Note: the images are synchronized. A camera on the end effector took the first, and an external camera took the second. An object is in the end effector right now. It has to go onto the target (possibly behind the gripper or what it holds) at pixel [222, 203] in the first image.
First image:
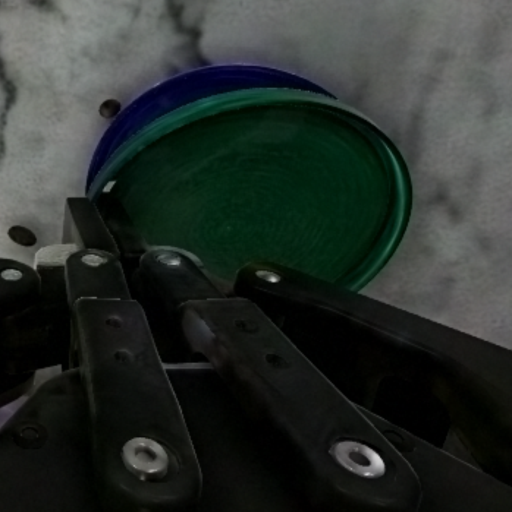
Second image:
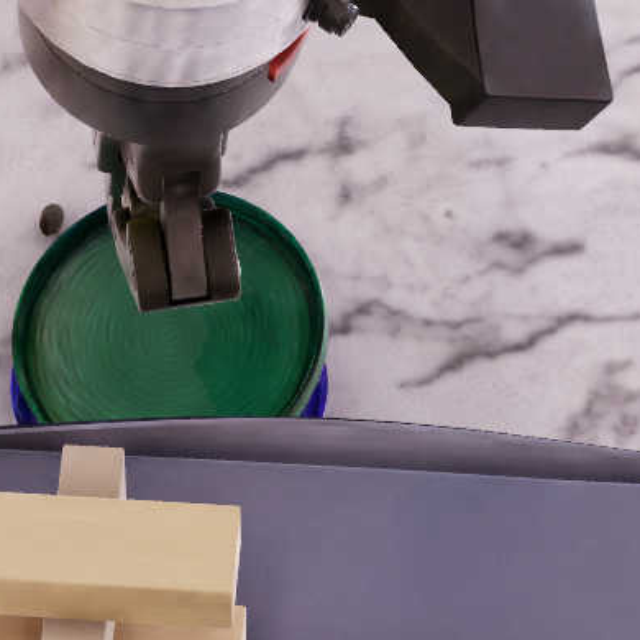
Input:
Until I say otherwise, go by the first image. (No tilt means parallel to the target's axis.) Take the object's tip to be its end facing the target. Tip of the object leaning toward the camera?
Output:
Yes

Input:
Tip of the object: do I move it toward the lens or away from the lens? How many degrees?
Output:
Away from the lens, 18°

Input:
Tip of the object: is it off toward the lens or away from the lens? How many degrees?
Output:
Toward the lens, 18°

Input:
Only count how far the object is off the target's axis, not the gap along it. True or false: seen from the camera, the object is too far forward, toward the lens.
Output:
True

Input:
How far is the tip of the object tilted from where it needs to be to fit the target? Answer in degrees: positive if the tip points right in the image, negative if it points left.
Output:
-7°
